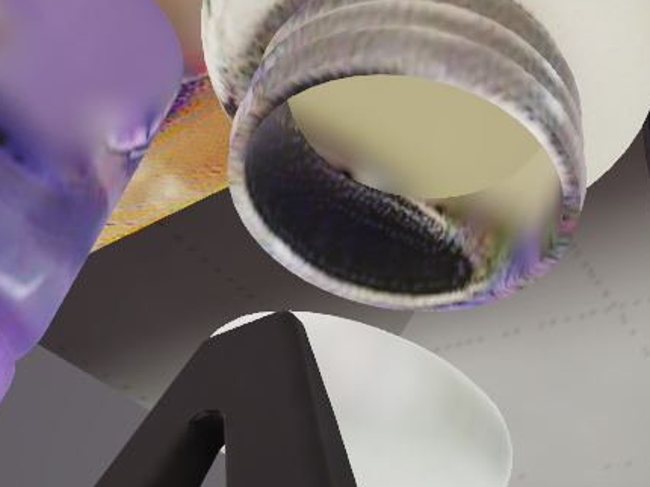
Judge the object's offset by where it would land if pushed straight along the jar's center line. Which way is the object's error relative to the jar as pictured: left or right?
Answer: Left

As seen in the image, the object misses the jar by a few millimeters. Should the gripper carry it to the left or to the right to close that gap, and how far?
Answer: To the right, 0.7 mm

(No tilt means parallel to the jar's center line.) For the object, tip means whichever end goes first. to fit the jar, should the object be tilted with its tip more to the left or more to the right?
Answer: left

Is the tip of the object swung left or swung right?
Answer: It's swung right.

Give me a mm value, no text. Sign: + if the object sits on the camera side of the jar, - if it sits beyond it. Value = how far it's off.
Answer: -31.1

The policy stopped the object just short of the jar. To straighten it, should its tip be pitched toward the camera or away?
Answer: Its tip should be pitched away from the camera.

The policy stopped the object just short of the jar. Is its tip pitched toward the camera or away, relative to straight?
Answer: Its tip is pitched toward the camera.

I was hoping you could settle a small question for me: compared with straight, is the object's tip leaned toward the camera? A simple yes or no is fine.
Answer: Yes
